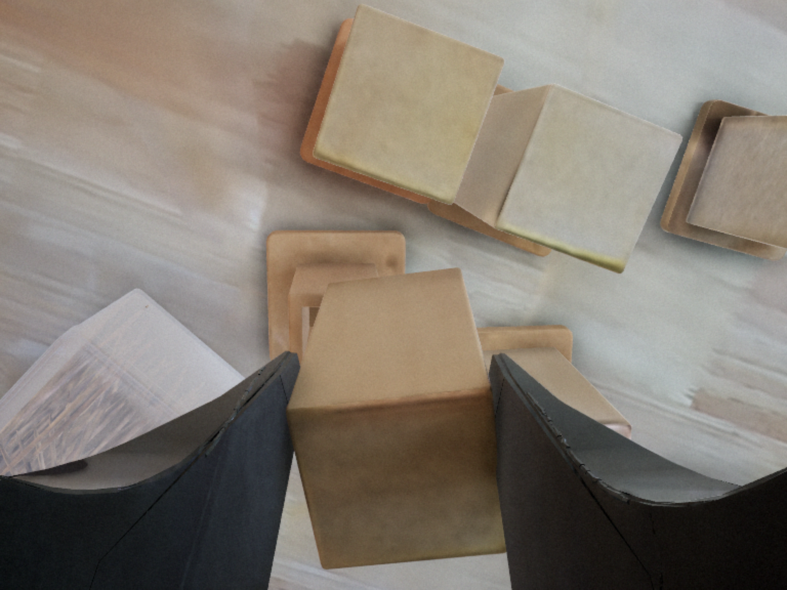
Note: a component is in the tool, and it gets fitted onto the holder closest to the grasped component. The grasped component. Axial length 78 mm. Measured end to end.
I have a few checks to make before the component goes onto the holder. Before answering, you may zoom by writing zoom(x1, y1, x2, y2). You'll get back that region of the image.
zoom(250, 210, 610, 570)
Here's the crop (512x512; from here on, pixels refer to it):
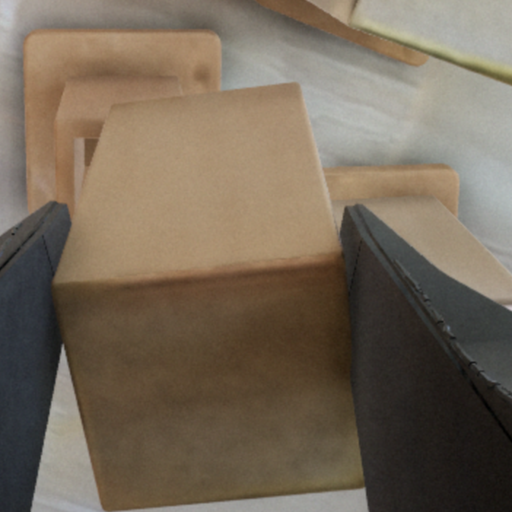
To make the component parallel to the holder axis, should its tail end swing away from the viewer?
No
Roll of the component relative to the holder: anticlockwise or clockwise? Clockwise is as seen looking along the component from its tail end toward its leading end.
Anticlockwise
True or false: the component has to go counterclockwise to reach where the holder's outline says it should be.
False.
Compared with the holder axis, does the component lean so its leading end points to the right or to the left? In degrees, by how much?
Right, 6°
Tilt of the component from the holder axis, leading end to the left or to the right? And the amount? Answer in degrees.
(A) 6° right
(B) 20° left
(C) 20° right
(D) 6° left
A
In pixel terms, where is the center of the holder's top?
(123, 183)
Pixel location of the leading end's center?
(217, 180)
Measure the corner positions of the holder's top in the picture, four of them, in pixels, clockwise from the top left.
(52, 119), (191, 118), (190, 244), (56, 247)
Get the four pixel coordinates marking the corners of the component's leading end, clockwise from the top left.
(108, 104), (300, 79), (319, 252), (140, 273)
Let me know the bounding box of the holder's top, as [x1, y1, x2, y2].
[52, 118, 191, 247]
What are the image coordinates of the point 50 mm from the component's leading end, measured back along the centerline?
(216, 295)
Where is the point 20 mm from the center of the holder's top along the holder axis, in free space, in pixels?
(123, 212)
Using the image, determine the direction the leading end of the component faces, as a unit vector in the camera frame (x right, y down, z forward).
[0.01, -0.35, 0.94]
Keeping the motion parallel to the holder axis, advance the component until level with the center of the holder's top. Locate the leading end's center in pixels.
(213, 170)
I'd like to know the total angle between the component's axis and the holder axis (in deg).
8°
